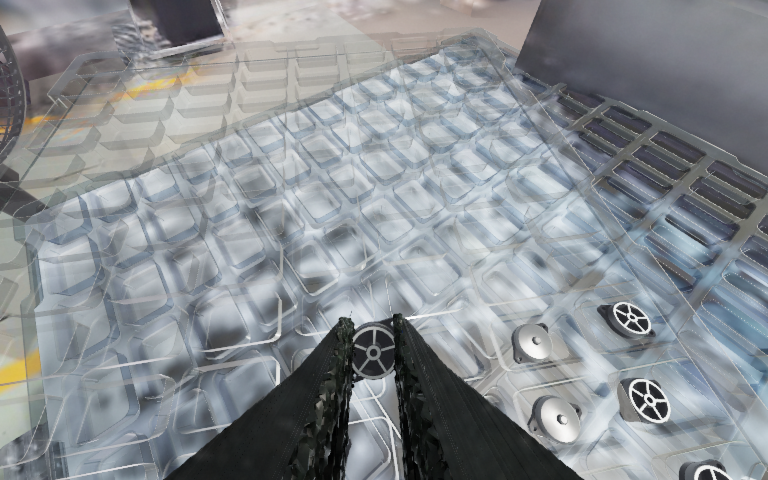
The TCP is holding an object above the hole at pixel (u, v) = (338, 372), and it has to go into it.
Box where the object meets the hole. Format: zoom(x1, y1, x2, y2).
zoom(230, 200, 480, 450)
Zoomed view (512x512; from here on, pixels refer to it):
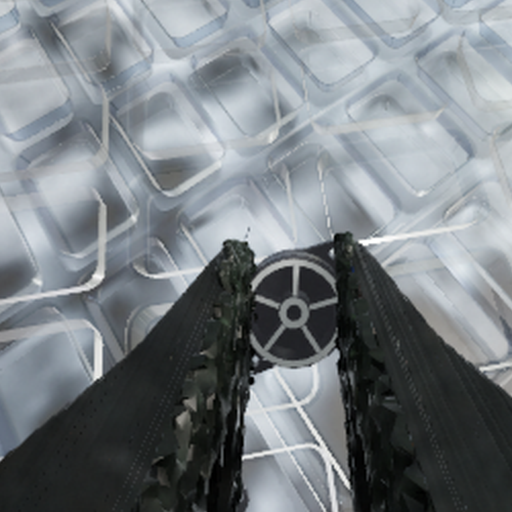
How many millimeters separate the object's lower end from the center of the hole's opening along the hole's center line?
Unclear from nearly end-on: about 32 to 47 mm. A look from the side would help.
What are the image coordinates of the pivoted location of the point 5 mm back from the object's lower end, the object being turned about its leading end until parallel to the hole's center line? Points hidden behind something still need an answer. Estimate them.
[294, 298]
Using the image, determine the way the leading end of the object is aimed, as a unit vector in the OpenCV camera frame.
[-0.02, 0.14, 0.99]
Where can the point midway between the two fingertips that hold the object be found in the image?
[293, 269]
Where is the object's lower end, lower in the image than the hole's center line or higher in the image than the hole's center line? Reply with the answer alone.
higher
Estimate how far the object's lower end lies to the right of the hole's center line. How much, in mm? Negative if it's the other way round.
17.1
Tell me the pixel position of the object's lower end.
[294, 302]
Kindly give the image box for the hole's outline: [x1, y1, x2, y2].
[128, 278, 323, 439]
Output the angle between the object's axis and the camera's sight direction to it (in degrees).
14 deg
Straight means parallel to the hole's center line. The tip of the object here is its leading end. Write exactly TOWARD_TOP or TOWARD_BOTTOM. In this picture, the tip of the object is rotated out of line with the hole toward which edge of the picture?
TOWARD_TOP
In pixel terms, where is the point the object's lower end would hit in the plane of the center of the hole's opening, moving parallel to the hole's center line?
[297, 327]
